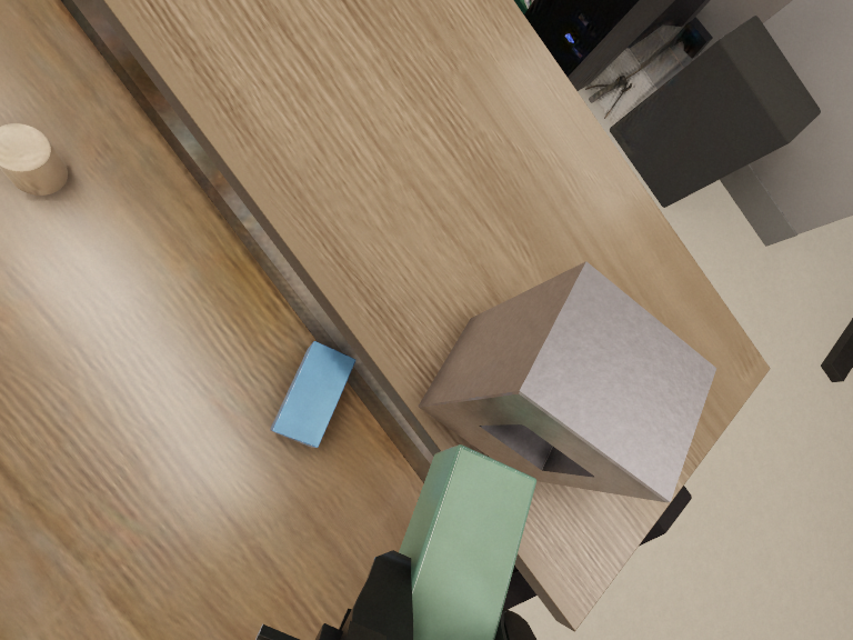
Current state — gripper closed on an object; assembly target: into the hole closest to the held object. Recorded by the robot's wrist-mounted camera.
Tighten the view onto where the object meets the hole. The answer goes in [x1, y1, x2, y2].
[190, 210, 620, 640]
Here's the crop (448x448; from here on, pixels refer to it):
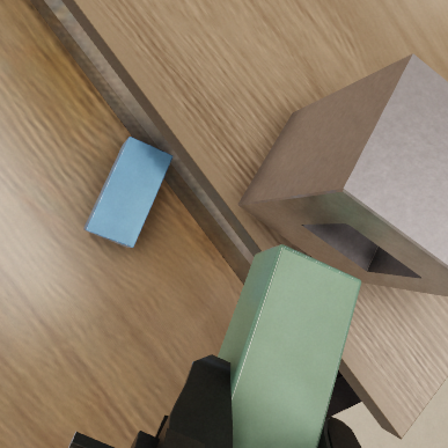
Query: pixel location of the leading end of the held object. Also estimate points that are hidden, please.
(306, 265)
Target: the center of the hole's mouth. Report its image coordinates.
(358, 249)
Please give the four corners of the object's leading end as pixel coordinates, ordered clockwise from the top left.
(255, 252), (281, 242), (364, 279), (326, 284)
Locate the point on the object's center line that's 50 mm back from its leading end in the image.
(256, 421)
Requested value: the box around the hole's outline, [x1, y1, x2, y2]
[300, 223, 423, 278]
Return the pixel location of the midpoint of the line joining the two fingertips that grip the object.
(258, 411)
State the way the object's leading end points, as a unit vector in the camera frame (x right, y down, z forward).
[0.35, -0.83, 0.43]
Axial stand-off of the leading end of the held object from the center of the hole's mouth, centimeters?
1.31 cm
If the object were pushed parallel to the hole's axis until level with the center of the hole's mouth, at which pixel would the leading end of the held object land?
(322, 232)
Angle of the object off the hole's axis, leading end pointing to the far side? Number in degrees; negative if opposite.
+1
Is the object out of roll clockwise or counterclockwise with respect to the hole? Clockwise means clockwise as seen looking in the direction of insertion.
counterclockwise
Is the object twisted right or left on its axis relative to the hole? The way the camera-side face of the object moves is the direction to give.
left
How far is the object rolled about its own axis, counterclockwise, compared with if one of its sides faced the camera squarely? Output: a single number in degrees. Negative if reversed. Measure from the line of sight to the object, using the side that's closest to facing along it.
-18
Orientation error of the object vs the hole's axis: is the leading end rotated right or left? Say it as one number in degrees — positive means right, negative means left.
-9
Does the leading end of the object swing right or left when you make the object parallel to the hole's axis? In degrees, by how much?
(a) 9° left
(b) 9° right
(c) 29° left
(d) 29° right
b
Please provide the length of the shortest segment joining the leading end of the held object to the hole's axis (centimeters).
1.35 cm
